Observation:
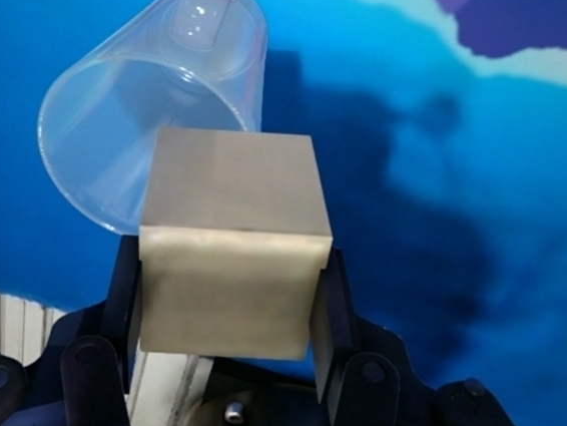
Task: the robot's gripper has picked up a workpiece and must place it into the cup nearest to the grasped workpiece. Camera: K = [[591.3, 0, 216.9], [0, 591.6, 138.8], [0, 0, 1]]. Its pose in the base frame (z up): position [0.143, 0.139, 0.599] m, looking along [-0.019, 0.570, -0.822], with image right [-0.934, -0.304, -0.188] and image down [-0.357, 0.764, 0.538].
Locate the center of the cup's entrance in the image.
[144, 159]

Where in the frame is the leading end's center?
[229, 190]

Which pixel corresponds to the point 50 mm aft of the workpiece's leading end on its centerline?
[229, 301]

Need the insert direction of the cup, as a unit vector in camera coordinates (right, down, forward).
[0.19, -0.54, 0.82]

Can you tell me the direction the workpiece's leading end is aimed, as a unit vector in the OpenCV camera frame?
[0.02, -0.55, 0.84]

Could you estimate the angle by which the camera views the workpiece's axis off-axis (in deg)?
38°

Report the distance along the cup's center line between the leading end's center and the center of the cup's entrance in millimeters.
20.9 mm

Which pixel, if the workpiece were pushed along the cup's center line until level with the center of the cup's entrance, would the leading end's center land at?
[238, 157]

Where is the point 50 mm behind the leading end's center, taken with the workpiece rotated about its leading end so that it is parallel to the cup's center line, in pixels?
[198, 298]

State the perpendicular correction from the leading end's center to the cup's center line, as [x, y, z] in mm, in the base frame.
[33.9, 17.2, 0.0]

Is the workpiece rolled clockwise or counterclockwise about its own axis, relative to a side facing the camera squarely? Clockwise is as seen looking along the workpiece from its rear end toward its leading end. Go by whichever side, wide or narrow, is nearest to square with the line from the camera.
clockwise

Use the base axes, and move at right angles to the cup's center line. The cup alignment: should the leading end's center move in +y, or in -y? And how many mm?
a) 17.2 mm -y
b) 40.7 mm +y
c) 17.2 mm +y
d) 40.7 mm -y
c

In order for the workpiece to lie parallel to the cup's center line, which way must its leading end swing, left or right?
right

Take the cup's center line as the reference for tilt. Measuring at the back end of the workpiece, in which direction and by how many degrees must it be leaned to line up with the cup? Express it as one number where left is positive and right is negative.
+9°

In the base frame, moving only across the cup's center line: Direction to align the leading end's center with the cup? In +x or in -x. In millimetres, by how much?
+x, 33.9 mm

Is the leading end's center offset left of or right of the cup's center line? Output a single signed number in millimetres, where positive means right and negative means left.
33.6

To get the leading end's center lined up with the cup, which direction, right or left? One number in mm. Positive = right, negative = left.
-33.6

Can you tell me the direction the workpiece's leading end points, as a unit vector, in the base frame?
[0.16, 0.05, -0.99]

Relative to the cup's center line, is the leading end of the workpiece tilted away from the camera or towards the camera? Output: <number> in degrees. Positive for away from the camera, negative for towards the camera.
3

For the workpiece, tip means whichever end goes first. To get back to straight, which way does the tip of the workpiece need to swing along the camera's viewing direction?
Toward the camera

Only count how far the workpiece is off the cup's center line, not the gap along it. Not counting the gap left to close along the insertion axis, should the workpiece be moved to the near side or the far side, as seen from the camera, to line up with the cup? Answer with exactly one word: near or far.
far
